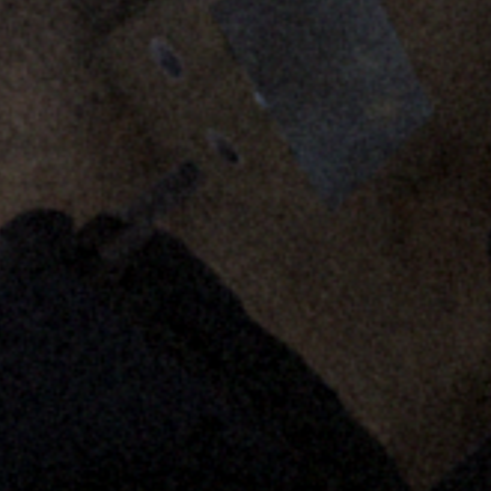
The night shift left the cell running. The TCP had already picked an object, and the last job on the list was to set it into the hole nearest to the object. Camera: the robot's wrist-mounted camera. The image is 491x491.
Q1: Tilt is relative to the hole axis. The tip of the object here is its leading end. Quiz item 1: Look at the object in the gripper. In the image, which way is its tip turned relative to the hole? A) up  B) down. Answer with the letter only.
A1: B
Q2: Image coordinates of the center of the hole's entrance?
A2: (224, 149)
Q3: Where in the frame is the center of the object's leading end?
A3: (198, 169)
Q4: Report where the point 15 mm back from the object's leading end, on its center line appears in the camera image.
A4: (156, 201)
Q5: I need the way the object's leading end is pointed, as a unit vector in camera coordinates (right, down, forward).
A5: [0.79, -0.61, 0.07]
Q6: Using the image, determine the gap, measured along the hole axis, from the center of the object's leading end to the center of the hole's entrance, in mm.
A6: 9
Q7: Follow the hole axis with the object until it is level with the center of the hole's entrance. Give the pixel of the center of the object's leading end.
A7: (220, 149)
